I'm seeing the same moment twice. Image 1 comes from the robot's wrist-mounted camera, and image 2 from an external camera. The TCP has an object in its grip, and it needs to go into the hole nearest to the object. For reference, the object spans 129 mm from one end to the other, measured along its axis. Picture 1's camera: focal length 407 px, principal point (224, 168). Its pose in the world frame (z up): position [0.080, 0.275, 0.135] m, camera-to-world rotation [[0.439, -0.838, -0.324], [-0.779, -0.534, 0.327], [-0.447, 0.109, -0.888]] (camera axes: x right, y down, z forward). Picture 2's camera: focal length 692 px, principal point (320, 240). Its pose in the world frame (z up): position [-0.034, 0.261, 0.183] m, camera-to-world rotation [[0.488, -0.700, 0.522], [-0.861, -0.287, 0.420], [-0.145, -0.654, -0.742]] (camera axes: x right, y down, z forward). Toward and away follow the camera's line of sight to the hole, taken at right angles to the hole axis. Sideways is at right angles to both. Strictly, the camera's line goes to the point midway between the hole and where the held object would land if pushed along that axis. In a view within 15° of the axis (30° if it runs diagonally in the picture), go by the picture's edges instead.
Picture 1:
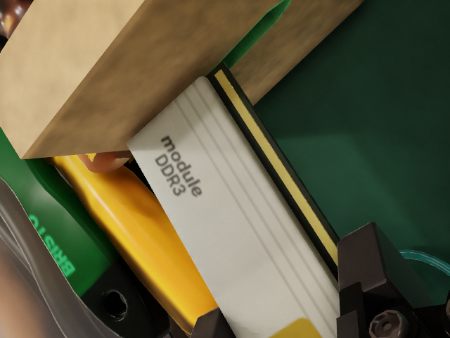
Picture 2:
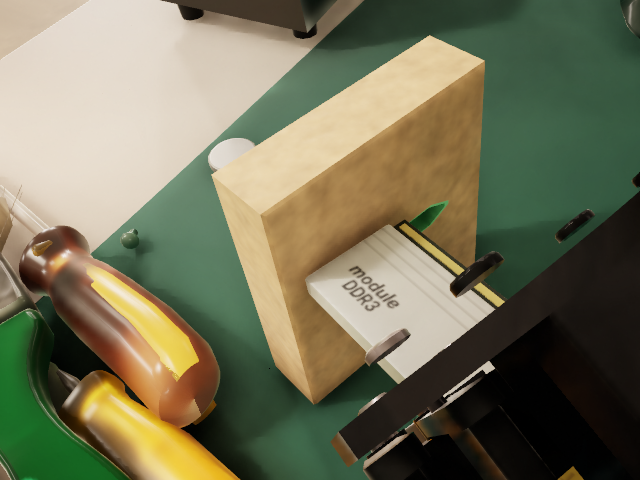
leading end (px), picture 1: (174, 104)
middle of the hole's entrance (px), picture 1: (241, 48)
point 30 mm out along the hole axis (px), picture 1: (321, 145)
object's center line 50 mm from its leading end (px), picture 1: (292, 299)
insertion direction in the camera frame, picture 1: [-0.59, -0.79, 0.20]
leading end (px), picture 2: (356, 252)
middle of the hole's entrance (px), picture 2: (403, 236)
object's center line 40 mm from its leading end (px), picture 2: (474, 356)
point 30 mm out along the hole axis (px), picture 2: (492, 298)
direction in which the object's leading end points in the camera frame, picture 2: [-0.58, -0.53, 0.62]
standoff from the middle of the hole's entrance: 2.4 mm
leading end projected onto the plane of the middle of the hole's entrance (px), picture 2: (349, 246)
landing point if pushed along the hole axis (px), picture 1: (168, 96)
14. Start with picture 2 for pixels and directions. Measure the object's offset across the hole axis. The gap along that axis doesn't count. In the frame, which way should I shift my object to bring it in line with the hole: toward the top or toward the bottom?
top
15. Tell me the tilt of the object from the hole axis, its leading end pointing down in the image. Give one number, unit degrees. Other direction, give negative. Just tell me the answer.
-3
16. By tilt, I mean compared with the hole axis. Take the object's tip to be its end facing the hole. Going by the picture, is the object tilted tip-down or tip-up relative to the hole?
tip-up
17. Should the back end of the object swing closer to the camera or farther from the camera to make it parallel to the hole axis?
farther
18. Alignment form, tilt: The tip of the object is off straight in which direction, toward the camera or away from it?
The tip is off straight by 4° away from the camera.
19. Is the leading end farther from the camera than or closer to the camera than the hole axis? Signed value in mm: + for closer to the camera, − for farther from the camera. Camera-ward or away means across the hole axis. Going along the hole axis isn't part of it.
+18.4
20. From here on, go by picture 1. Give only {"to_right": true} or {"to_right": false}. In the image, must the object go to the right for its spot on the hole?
{"to_right": true}
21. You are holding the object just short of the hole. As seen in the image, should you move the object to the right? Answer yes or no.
Yes
